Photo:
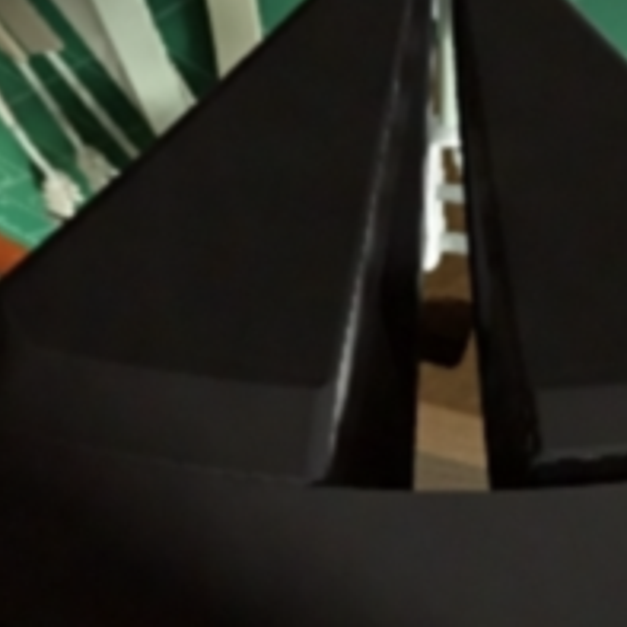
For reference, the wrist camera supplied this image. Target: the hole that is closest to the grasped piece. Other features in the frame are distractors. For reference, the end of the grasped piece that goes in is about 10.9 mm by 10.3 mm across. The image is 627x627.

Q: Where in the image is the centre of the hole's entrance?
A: x=433, y=327
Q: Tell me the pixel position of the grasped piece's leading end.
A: x=459, y=258
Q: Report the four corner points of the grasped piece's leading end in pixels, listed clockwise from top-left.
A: x=432, y=235, x=496, y=242, x=487, y=282, x=421, y=273
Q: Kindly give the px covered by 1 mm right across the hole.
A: 6.1
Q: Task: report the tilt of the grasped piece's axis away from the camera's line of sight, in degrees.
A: 36°
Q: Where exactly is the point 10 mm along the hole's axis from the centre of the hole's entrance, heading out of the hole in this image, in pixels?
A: x=428, y=308
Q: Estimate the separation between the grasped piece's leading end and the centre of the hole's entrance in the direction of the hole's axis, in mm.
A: 16.9 mm
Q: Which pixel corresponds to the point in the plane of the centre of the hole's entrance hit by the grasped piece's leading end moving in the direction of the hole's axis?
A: x=464, y=295
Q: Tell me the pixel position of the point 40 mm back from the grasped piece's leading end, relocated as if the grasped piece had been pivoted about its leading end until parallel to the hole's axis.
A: x=443, y=132
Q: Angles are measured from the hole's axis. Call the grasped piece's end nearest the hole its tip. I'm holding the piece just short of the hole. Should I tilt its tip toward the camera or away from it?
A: Away from the camera.
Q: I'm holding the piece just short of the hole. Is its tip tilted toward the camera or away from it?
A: Toward the camera.
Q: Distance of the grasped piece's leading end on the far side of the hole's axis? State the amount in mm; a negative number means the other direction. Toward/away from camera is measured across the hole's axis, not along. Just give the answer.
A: 5.4
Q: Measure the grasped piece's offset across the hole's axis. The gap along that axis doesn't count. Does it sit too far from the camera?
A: Yes.
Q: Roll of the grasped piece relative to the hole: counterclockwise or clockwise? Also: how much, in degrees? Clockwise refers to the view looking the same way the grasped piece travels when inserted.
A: Counterclockwise, 7°
